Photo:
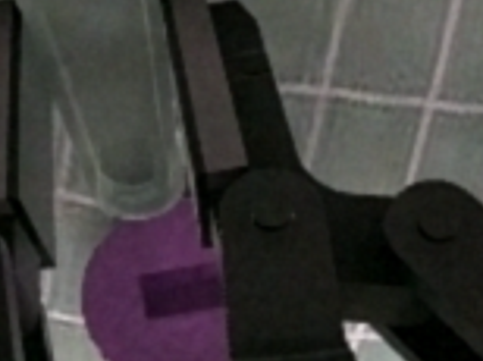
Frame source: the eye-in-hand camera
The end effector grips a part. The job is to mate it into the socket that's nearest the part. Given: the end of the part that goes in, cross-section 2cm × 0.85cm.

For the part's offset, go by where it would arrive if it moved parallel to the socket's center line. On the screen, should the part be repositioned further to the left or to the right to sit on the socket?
It should be repositioned further to the right.
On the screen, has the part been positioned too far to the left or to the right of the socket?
It has been positioned too far to the left.
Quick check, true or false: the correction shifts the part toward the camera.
True
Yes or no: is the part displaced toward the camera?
No
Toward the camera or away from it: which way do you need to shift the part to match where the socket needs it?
Toward
